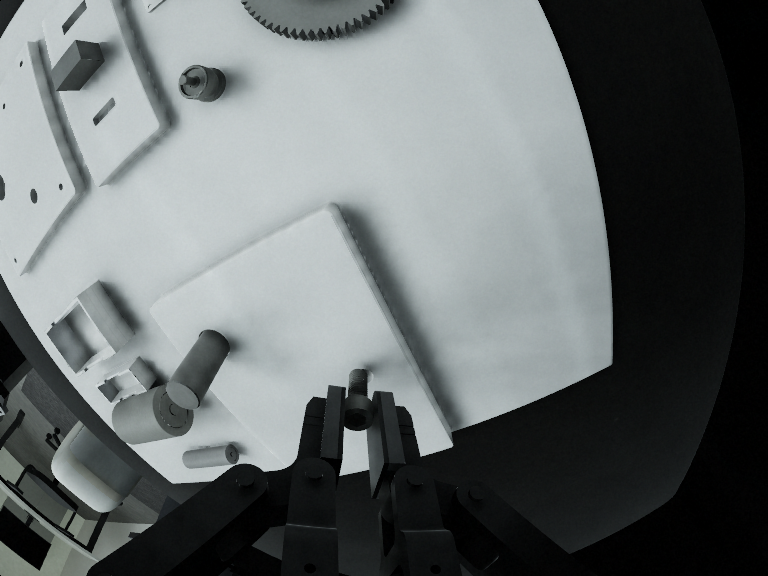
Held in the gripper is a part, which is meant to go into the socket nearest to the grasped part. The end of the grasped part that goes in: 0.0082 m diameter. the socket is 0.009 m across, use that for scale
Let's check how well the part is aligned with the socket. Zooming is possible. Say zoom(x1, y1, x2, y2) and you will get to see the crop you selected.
zoom(290, 320, 390, 420)
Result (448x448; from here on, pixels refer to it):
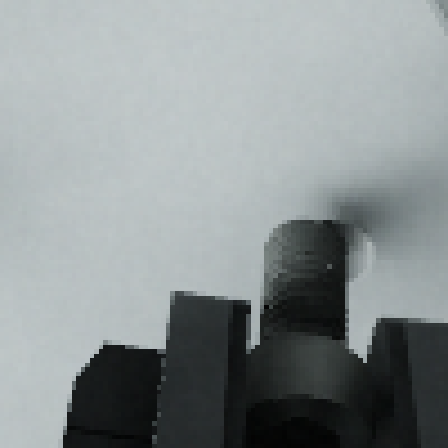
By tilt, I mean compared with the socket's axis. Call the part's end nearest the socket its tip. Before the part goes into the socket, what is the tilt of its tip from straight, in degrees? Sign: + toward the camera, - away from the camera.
-4°
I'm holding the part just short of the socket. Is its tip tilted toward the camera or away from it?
Away from the camera.
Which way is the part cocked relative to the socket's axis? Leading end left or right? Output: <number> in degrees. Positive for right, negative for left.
-1
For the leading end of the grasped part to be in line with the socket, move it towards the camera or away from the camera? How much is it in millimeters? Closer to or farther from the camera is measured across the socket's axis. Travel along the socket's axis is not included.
Away, 4.8 mm
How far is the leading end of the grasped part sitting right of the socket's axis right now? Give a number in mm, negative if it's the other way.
-2.3
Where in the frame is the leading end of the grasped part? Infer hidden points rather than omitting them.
(306, 248)
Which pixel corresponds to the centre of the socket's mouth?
(328, 254)
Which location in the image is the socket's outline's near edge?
(331, 221)
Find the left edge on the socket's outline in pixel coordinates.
(285, 251)
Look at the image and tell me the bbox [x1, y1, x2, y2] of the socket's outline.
[285, 221, 372, 285]
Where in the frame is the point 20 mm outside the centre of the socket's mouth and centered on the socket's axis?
(321, 395)
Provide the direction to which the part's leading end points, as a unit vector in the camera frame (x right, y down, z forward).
[-0.05, -0.38, 0.92]
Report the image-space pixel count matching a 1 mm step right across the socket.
9.7
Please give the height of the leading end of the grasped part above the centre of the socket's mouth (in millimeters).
4.6 mm
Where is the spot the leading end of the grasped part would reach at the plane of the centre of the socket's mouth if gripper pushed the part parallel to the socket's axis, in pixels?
(308, 218)
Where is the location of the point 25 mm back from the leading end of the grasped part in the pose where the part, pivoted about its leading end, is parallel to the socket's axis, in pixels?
(293, 437)
